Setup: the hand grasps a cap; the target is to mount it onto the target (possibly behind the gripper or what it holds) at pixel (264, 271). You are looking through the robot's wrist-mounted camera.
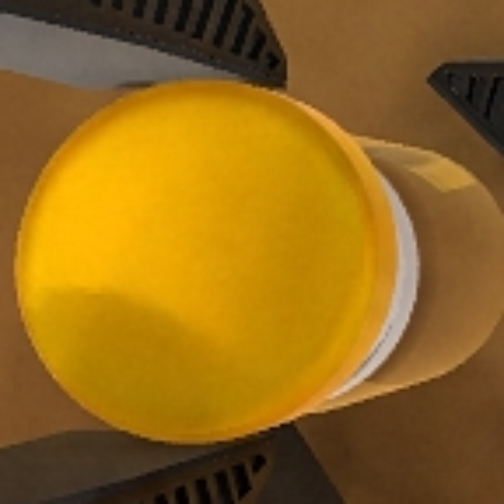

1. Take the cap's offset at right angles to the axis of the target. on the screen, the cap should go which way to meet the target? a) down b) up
a
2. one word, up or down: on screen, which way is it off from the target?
up
